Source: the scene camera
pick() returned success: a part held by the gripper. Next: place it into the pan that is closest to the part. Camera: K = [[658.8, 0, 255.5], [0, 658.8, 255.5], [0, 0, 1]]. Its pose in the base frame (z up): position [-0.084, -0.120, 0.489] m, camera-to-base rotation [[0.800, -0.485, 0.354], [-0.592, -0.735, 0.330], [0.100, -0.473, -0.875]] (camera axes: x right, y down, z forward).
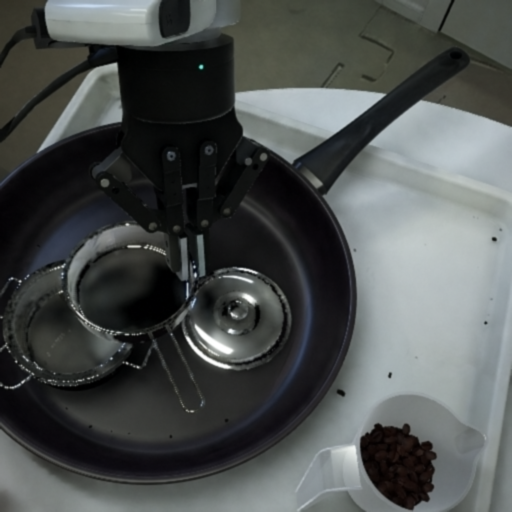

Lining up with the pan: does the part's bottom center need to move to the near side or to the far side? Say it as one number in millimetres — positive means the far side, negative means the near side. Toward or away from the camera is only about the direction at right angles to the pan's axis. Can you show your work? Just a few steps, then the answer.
Bottom at (133, 292), pan at (158, 275)
Gap along the axis ≈ 6.0 mm
Pushed straight in, it lands at (134, 295)
Its miss has a component of 17.3 px to the near side
Scale that way ≈ 1.17 px/mm
Offset = 17.3 / 1.17 = 14.8 mm
Answer: 14.8

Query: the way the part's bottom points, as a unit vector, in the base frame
[-0.04, -0.10, -0.99]

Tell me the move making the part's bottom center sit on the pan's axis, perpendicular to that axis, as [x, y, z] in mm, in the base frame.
[24.7, 4.2, 0.0]

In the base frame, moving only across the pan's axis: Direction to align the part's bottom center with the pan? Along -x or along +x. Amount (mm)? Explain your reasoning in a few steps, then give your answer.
Move right ≈ 20.2 mm, along [0.89, -0.45, 0.00]
Move to the far side ≈ 14.8 mm, along [0.45, 0.89, 0.00]
x: 20.2 × 0.89 + 14.8 × 0.45 = 24.6 mm
Answer: +x, 24.6 mm

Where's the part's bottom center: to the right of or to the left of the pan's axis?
Left

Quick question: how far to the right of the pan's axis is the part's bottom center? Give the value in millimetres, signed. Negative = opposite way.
-20.2

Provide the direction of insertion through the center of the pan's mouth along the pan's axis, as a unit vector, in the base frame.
[0.00, 0.00, -1.00]

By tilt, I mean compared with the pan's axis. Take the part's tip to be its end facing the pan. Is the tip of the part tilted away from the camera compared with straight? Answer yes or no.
no

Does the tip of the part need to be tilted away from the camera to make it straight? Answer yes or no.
yes

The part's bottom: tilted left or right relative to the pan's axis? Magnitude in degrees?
0°

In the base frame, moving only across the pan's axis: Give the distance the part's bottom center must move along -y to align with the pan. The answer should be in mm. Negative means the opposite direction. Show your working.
Move right ≈ 20.2 mm, along [0.89, -0.45, 0.00]
Move to the far side ≈ 14.8 mm, along [0.45, 0.89, 0.00]
y: 20.2 × -0.45 + 14.8 × 0.89 = 4.1 mm
Answer: -4.1
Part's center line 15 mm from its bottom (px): (132, 281)
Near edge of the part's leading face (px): (138, 343)
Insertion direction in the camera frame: [-0.10, 0.47, 0.88]
